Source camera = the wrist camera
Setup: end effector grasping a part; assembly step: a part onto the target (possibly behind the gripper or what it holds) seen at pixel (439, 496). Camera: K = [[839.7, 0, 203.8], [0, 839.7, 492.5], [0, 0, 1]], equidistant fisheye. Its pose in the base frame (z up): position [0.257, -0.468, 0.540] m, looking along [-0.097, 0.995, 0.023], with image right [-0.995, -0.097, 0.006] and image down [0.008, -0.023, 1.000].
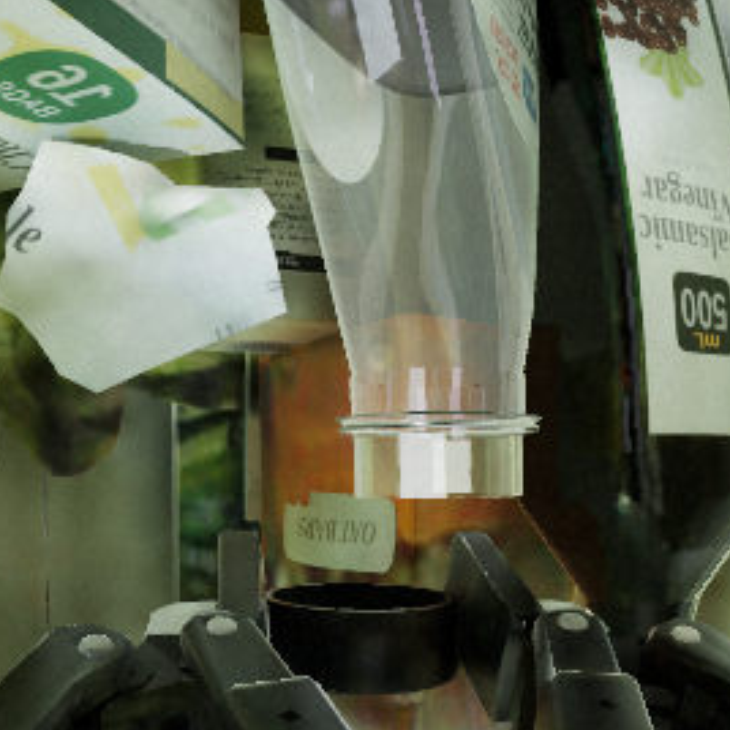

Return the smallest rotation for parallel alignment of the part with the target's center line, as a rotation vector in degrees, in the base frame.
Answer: [1, 0, 0]

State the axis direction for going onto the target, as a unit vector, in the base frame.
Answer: [0.00, 0.00, -1.00]

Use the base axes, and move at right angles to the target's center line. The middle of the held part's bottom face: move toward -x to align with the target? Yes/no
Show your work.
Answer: Move to the right ≈ 15.3 mm, along [-0.95, -0.32, 0.00]
Move further from the camera ≈ 4.9 mm, along [-0.32, 0.95, 0.00]
x: 15.3 × -0.95 + 4.9 × -0.32 = -16.1 mm
=> yes

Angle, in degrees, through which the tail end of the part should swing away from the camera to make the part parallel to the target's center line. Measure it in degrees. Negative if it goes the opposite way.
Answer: -1

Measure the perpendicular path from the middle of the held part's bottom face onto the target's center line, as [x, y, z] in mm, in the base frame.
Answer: [-16.0, -0.3, 0.0]

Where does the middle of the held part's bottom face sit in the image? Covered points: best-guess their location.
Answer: (360, 594)

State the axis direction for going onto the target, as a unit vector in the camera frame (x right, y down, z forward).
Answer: [-0.01, -1.00, -0.02]

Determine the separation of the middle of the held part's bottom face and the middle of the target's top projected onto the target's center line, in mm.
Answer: 18.7 mm

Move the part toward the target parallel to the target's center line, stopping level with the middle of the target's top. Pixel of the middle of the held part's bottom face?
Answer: (360, 497)

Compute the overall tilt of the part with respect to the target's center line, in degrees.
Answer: 1°
